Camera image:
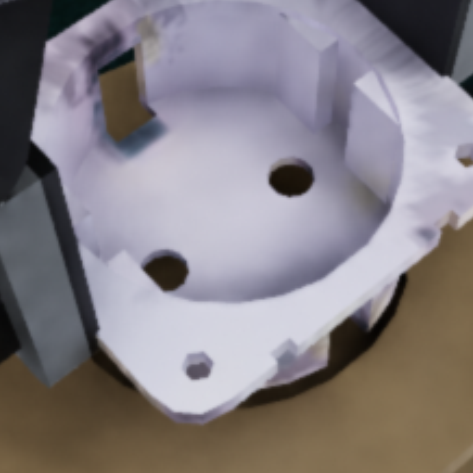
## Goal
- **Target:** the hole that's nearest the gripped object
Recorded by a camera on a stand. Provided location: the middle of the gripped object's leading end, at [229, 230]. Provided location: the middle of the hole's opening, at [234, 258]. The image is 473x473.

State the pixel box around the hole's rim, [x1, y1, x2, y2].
[62, 128, 409, 409]
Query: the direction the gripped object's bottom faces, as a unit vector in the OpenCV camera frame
[-0.03, 0.42, 0.91]
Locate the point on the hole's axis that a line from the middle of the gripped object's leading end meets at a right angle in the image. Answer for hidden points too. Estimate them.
[227, 228]
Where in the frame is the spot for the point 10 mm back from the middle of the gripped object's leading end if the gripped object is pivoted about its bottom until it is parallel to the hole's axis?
[216, 174]
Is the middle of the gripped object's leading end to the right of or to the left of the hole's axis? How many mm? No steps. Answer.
0.1 mm right
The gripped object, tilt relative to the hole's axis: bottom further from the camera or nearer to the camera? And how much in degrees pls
10° further
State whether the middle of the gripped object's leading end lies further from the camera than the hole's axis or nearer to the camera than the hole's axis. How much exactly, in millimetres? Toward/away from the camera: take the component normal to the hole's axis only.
0.2 mm nearer
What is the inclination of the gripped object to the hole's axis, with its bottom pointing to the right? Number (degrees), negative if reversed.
-5
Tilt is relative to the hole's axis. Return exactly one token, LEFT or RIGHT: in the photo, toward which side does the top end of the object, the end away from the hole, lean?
RIGHT
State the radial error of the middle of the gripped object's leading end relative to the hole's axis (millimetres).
0.3
